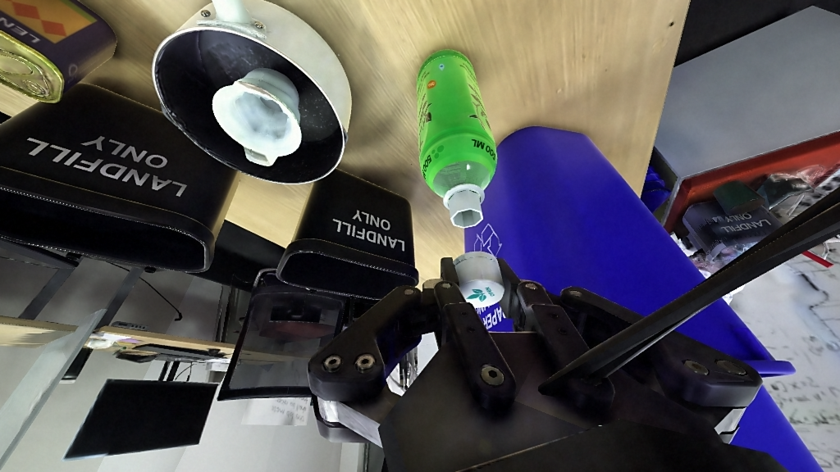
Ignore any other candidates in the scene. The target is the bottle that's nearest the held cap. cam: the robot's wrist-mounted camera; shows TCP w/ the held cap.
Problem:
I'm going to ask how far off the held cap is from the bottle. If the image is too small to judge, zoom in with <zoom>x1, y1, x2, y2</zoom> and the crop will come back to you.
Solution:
<zoom>380, 170, 560, 350</zoom>
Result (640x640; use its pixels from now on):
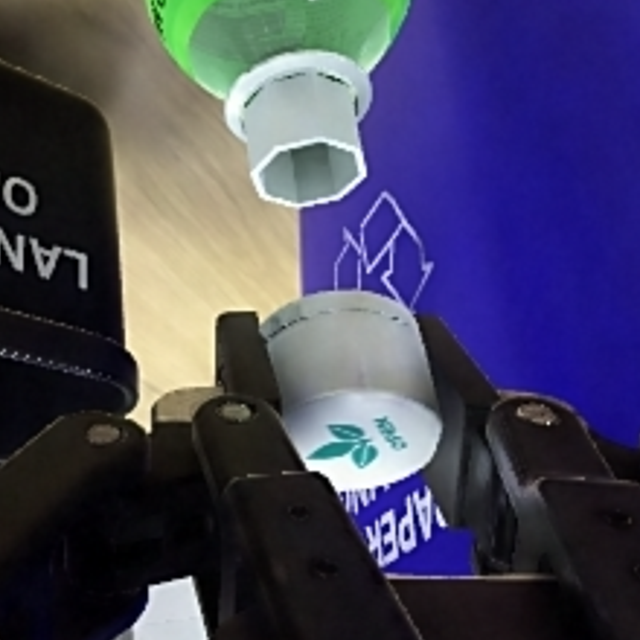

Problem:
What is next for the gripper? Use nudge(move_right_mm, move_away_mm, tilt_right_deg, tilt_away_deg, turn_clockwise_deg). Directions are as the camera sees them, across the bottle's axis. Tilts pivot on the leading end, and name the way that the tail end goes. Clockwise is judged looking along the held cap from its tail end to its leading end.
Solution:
nudge(0.3, 5.9, -1, 13, 0)
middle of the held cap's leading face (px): x=333, y=344
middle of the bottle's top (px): x=308, y=174
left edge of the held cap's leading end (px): x=250, y=356
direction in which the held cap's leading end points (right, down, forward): [0.01, -0.70, 0.72]
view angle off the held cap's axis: 52 deg
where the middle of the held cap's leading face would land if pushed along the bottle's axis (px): x=304, y=157
